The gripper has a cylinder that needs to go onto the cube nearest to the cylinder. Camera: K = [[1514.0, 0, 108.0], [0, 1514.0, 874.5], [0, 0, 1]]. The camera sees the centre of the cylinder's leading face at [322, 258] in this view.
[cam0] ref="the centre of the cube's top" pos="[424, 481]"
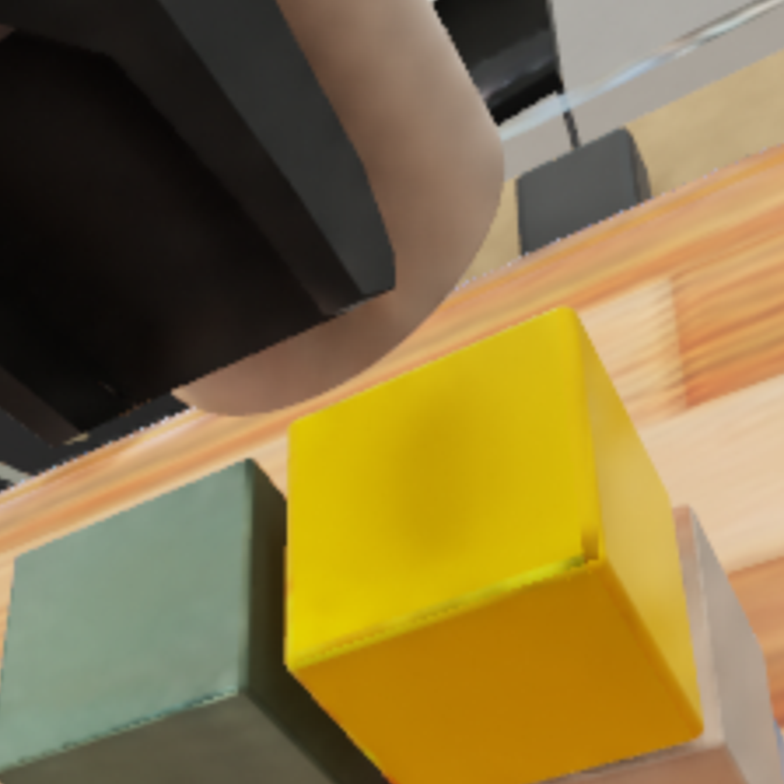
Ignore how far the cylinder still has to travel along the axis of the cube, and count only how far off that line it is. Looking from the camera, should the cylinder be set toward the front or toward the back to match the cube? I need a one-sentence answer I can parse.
It should be set toward the back.
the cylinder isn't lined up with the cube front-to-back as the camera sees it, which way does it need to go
back, away from the camera
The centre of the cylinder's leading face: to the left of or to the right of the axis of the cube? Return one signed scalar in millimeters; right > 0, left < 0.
3.0
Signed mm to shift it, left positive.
3.0 mm
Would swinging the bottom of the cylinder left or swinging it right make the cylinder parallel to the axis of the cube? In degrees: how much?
left, 1°
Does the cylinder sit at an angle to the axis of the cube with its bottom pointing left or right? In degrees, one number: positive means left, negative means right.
-1
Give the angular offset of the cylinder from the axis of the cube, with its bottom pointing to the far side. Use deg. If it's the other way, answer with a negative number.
0
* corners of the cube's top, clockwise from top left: [281, 420], [570, 293], [602, 557], [278, 668]
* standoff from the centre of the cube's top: 25.0 mm
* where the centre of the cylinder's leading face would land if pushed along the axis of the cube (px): [458, 466]
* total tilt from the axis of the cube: 1°
